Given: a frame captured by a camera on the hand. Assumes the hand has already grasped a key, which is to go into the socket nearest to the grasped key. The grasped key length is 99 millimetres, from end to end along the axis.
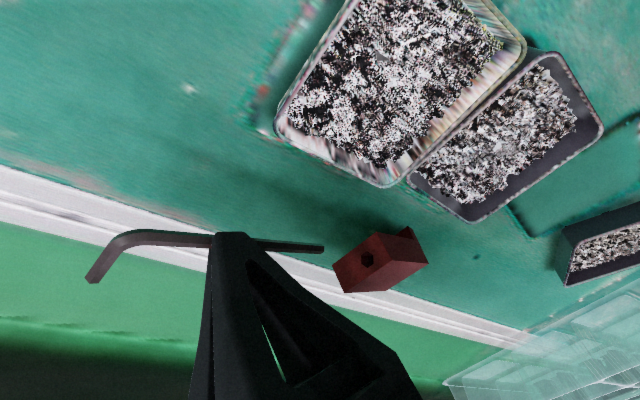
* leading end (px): (320, 249)
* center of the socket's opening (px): (367, 259)
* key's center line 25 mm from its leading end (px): (287, 246)
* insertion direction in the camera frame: [0.64, 0.18, 0.75]
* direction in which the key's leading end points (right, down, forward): [0.64, 0.16, 0.76]
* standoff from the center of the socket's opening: 32.5 mm

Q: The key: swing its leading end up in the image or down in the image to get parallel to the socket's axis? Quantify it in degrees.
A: 1 degree down

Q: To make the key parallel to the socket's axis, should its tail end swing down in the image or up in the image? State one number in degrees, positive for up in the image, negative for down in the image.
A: 1

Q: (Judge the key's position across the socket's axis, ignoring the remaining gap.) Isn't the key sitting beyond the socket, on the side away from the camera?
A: Yes

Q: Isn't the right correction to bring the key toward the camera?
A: Yes
